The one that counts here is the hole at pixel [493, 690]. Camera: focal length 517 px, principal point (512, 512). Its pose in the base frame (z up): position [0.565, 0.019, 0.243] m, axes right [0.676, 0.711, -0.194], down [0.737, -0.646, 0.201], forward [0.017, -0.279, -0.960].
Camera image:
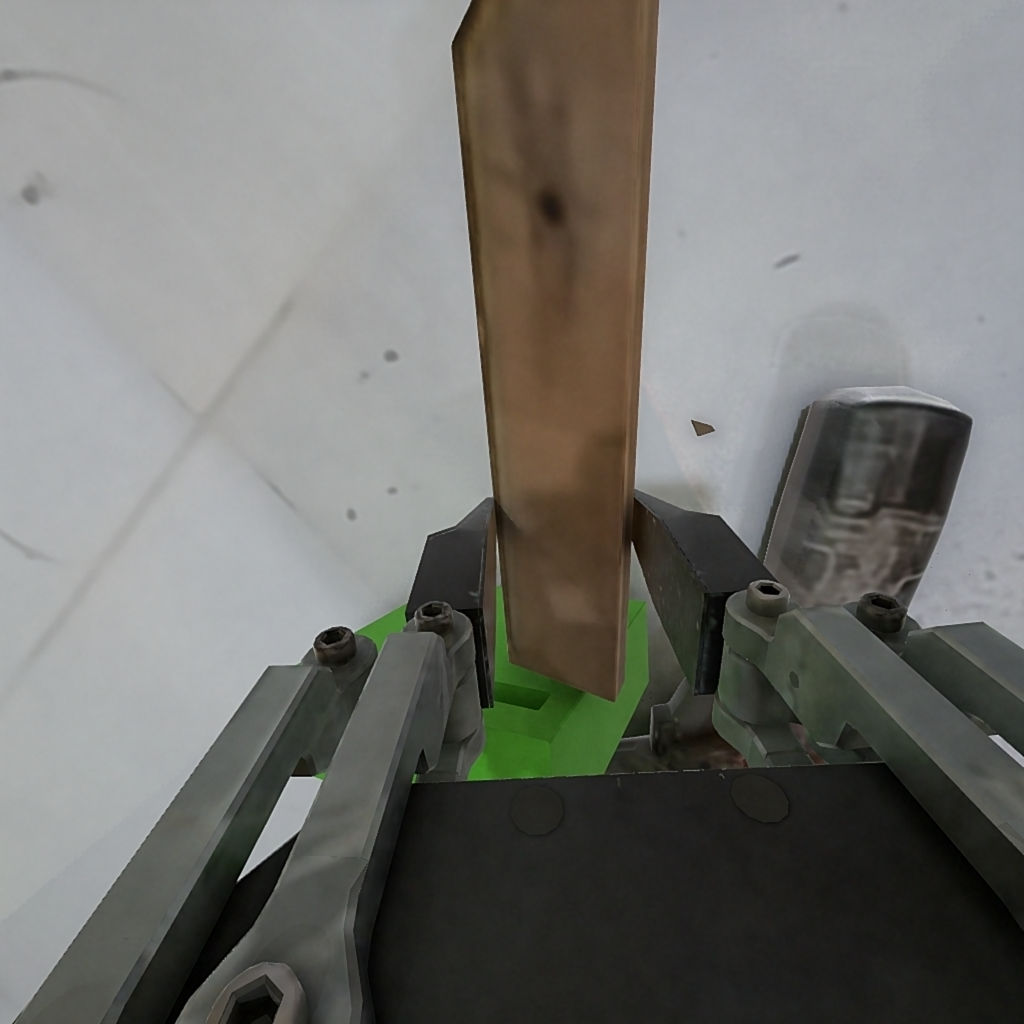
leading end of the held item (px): (565, 673)
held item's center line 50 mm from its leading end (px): (562, 529)
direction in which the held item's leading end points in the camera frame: [0.06, 0.88, 0.48]
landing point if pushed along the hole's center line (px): (566, 688)
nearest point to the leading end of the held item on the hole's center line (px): (492, 675)
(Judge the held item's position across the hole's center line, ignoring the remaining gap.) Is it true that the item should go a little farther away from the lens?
Yes
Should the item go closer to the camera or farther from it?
Farther
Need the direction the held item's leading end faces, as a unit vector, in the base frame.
[0.70, -0.65, -0.29]
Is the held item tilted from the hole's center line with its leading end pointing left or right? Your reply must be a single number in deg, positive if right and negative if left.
0
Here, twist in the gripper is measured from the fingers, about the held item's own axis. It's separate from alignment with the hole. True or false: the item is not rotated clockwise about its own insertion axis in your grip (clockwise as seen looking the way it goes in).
False
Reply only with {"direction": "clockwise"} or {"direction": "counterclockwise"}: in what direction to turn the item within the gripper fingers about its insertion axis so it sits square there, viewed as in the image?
{"direction": "counterclockwise"}
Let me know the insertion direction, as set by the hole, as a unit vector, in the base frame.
[0.78, -0.63, 0.00]
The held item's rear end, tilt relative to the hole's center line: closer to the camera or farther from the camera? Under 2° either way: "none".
closer
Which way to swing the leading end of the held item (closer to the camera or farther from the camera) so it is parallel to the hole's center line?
closer
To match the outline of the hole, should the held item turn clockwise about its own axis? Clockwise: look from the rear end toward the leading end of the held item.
no
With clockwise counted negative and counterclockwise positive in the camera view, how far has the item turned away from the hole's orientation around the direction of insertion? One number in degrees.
-2°
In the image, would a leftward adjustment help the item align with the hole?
Yes
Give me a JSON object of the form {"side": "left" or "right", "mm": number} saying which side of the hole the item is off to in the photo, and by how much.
{"side": "right", "mm": 21.9}
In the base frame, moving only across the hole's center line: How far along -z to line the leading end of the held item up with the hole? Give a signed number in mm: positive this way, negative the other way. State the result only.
-2.3
